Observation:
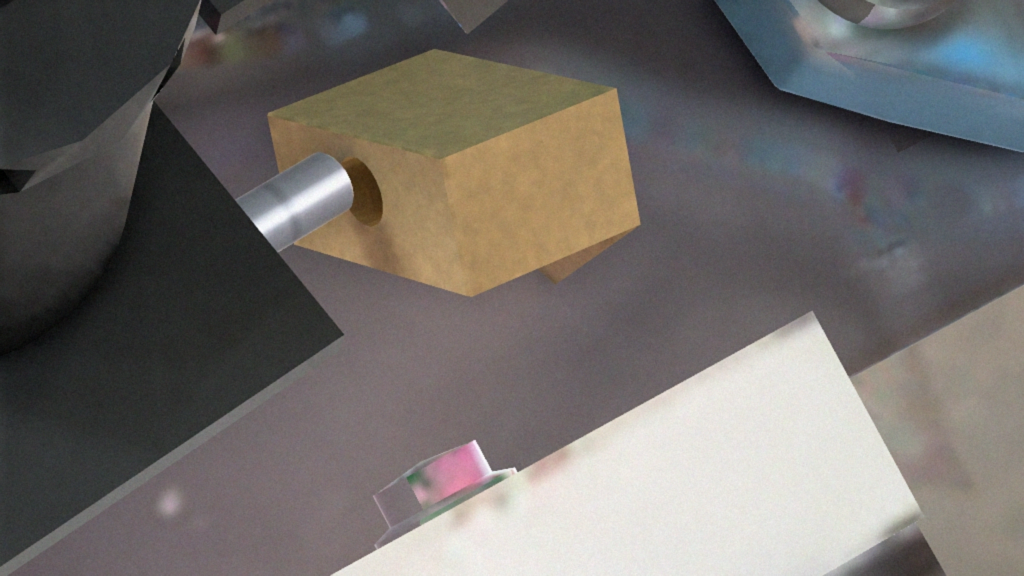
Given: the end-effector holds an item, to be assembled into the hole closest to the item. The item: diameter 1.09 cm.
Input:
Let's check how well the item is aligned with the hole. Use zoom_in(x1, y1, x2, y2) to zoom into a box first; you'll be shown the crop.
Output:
zoom_in(220, 70, 420, 270)
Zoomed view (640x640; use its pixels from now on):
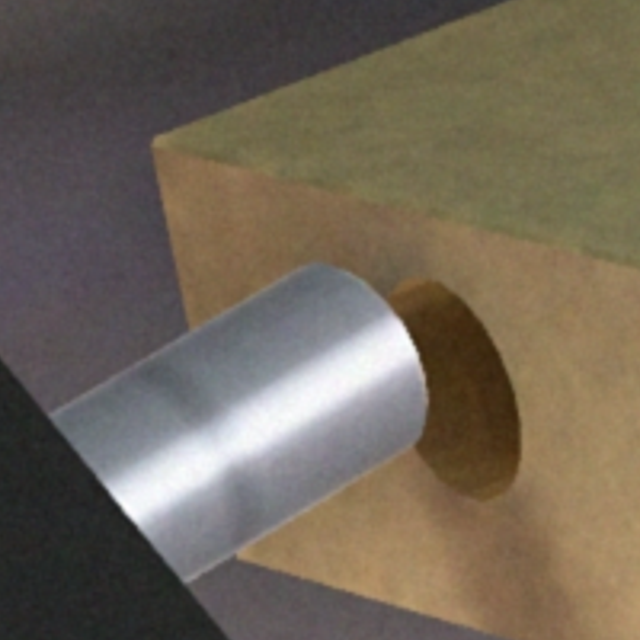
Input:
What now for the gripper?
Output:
Swing the item's rear end 8 degrees up in the image, pivoting on its leading end. Move the item 3.5 mm down in the image and 1.9 mm towards the camera. Then slide it straight in.
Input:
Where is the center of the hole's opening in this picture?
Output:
x=450, y=389
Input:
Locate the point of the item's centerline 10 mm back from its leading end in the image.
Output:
x=220, y=438
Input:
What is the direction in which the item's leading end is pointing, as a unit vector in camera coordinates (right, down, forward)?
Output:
[0.73, -0.46, 0.51]
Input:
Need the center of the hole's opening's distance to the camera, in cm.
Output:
65.8 cm
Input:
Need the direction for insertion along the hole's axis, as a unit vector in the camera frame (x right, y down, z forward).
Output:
[0.79, -0.34, 0.52]
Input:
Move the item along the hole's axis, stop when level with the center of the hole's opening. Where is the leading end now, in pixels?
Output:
x=408, y=334
